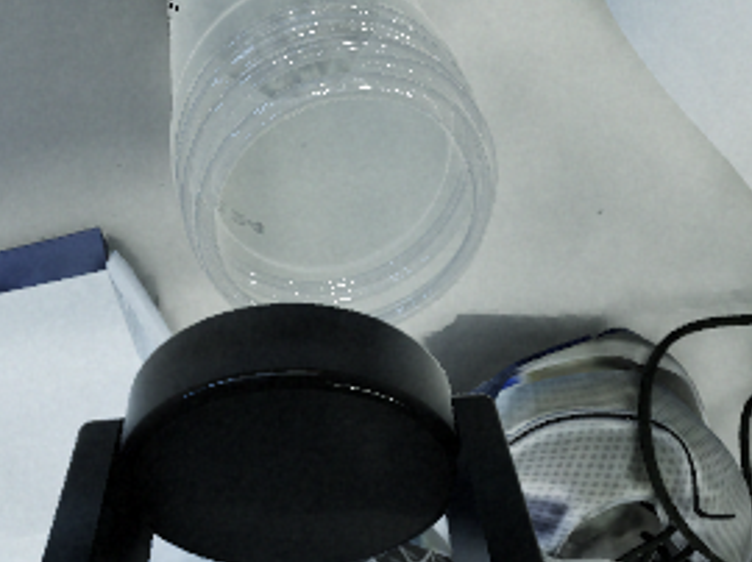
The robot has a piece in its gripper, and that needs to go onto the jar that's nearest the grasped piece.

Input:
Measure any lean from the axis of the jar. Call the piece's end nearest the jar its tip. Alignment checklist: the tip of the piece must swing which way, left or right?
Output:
left
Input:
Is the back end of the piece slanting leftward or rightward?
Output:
It slants leftward.
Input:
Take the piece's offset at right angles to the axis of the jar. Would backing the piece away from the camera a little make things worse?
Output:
Yes
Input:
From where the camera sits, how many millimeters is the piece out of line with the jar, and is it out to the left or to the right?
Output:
14.2 mm, to the left
